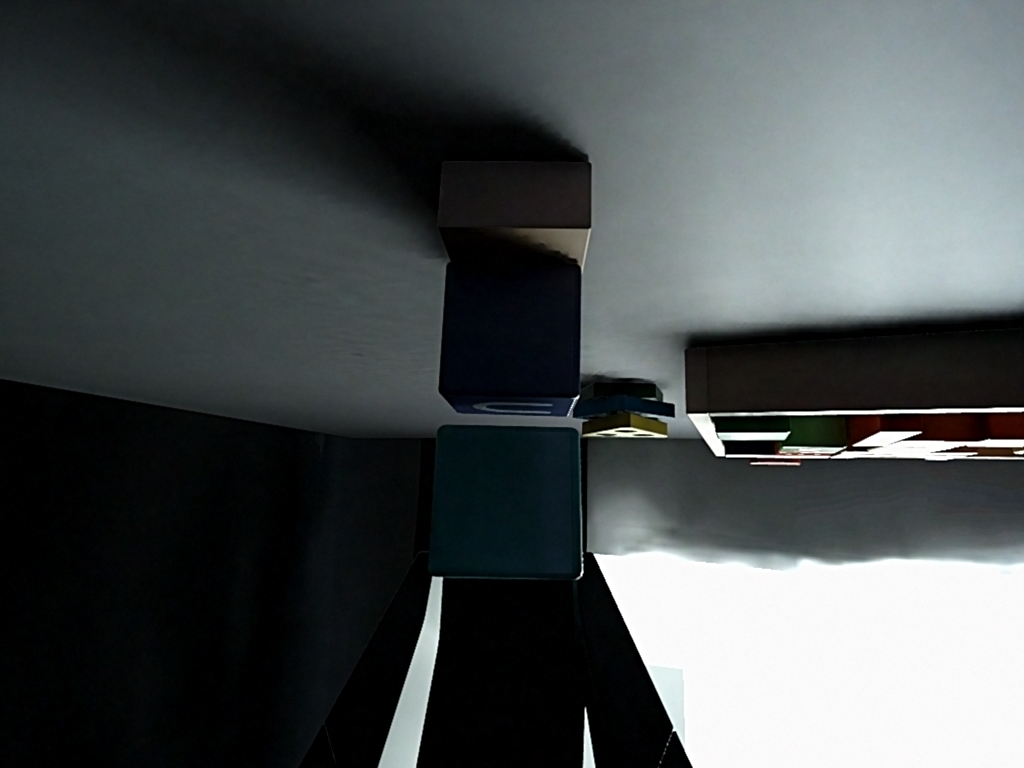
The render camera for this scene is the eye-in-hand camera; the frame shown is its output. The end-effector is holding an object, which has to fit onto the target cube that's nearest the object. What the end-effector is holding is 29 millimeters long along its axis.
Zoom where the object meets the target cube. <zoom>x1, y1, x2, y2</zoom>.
<zoom>370, 330, 670, 630</zoom>
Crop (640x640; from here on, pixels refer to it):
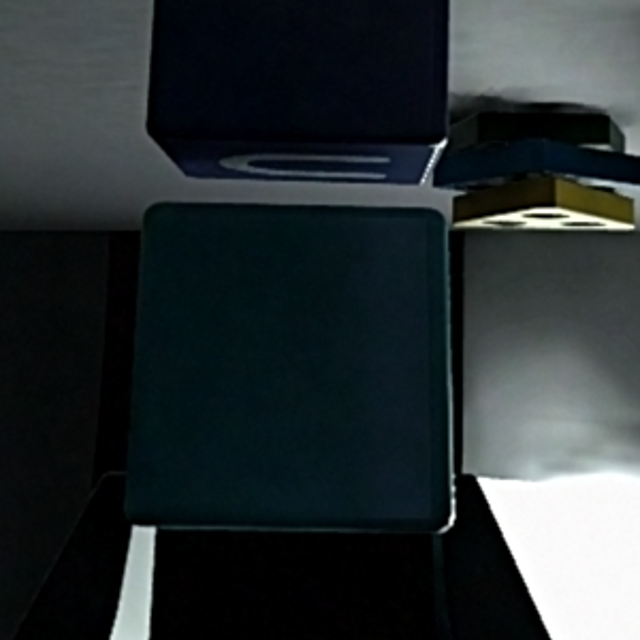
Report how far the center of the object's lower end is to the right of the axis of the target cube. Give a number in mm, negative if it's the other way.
-0.4
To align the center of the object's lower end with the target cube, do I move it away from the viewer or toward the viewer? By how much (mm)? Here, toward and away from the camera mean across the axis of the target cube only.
toward, 0.4 mm
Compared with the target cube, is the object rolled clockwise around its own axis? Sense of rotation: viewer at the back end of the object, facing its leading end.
yes
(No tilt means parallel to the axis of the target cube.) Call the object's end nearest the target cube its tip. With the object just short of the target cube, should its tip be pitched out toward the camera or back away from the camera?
Out toward the camera
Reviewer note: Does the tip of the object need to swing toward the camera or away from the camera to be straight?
The tip needs to swing 8° toward the camera.
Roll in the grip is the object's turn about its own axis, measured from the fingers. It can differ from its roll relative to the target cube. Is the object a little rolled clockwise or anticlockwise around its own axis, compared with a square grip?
clockwise
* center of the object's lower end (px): x=294, y=235
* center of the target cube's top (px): x=300, y=165
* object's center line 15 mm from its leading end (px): x=291, y=379
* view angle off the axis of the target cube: 81°
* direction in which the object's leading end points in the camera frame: [0.02, -0.95, 0.32]
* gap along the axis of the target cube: 7.5 mm
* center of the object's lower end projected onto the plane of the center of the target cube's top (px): x=297, y=165
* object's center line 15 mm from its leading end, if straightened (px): x=288, y=380
